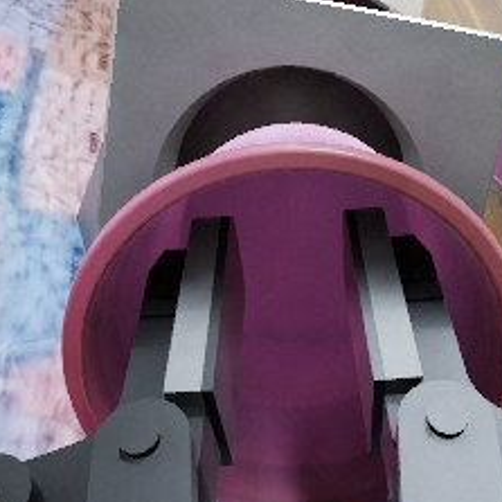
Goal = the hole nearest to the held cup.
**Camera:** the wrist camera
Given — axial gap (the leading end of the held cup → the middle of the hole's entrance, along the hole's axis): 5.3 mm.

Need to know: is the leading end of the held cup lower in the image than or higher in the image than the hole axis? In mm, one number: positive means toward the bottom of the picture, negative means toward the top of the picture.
+7
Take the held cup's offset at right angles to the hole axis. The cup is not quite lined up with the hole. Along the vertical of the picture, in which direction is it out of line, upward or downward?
Downward
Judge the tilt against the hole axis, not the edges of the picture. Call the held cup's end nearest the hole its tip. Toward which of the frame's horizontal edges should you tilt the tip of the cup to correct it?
Toward the bottom edge
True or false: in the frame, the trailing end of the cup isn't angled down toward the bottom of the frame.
False
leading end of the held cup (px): [295, 242]
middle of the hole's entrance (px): [290, 209]
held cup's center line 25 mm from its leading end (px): [296, 291]
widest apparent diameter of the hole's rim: 278 px
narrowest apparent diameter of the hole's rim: 270 px
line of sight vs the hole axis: 12°
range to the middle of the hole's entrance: 14.8 cm
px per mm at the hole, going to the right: 4.2
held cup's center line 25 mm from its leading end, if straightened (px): [295, 276]
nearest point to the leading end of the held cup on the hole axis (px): [290, 214]
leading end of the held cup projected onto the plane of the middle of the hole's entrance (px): [295, 236]
